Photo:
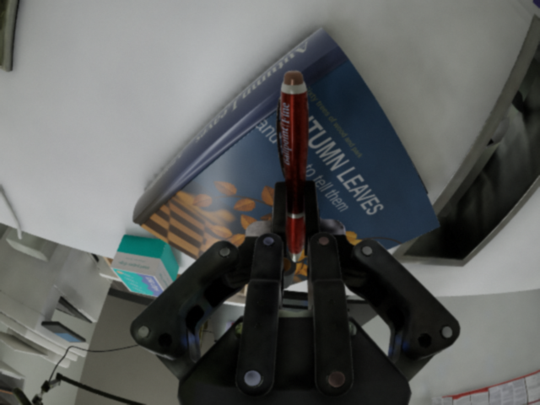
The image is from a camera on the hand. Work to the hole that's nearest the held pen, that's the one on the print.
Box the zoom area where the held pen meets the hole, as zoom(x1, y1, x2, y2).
zoom(250, 210, 350, 310)
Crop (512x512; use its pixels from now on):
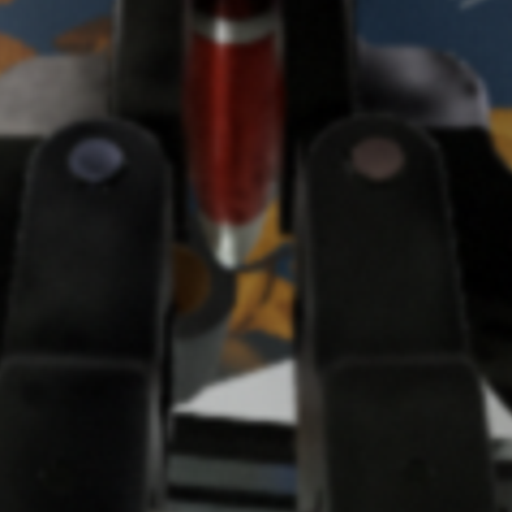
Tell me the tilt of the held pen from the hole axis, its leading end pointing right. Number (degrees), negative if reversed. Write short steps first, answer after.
Leading end at [231, 257]
50 mm back along its center line: [232, 24]
If it were straight, that would be at [289, 34]
The difference has a component of 58.6 px left
At about 8.44 px/mm, that's 58.6 / 8.44 = 6.9 mm
Its rear end leans asin(6.9 / 50) = 8° that way, so its leading end points right
So: 8
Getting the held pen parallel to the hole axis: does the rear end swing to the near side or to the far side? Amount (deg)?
0 deg
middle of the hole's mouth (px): [169, 279]
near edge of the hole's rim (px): [160, 312]
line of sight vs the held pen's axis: 33 deg
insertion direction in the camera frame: [-0.06, 0.69, 0.72]
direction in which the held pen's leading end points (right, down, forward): [0.07, 0.71, 0.70]
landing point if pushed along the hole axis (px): [221, 294]
